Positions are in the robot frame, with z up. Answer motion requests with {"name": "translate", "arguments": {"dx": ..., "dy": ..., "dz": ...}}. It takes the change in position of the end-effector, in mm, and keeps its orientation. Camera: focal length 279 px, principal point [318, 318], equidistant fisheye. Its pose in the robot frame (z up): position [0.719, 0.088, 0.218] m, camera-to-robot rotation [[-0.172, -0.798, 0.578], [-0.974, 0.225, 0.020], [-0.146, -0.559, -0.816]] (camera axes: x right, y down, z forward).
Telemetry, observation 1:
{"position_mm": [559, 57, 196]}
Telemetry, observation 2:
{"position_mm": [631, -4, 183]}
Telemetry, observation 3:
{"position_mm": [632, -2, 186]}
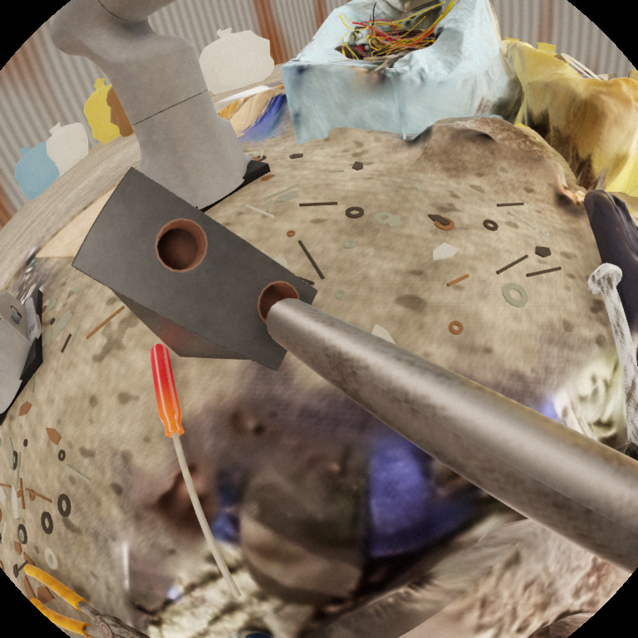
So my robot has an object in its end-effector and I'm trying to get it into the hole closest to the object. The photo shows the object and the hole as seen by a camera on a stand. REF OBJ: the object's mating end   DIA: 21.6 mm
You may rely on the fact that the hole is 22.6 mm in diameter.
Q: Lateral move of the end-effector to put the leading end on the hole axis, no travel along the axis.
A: {"name": "translate", "arguments": {"dx": 5, "dy": -5, "dz": 1}}
